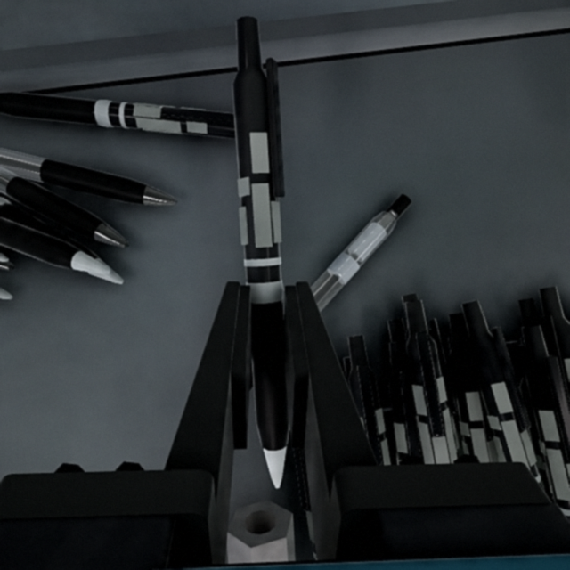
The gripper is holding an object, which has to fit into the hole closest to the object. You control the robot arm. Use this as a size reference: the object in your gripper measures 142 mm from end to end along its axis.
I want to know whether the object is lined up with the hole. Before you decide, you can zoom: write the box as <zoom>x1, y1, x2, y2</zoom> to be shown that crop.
<zoom>100, 280, 390, 570</zoom>
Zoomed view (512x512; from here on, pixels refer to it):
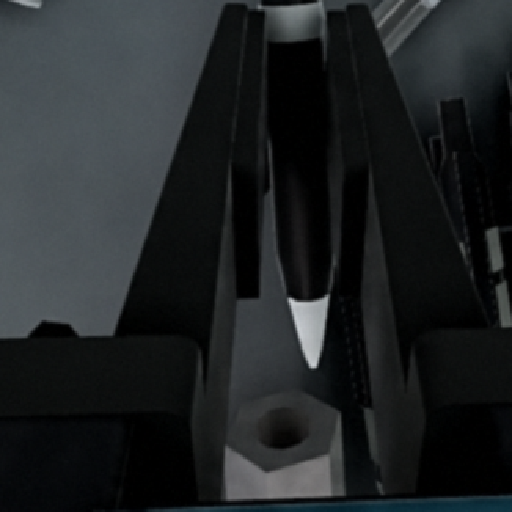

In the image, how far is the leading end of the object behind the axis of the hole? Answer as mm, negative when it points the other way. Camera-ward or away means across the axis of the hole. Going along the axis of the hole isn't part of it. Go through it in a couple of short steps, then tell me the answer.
Leading end at (313,365), hole at (283,427)
Gap along the axis ≈ 17.2 mm
Pushed straight in, it lands at (318,450)
Its miss has a component of 26.9 px toward the viewer
Scale that way ≈ 3.71 px/mm
Offset = 26.9 / 3.71 = 7.3 mm
Final answer: -7.3

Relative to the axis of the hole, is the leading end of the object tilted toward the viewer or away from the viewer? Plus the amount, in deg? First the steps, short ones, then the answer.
If it were straight, the object would be seen about 57° from end-on
It's seen about 56° from end-on
Its tail end leans 57 - 56 = 1° toward the viewer, so its leading end points away from the viewer
Final answer: away, 1°

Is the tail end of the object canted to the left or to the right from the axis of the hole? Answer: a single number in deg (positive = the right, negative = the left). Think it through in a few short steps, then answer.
Leading end at (313,365)
50 mm back along its center line: (296,103)
If it were straight, that would be at (298,102)
The difference has a component of 2.5 px to the left
At about 5.65 px/mm, that's 2.5 / 5.65 = 0.4 mm
Its tail end leans asin(0.4 / 50) = 0° that way
Final answer: 0
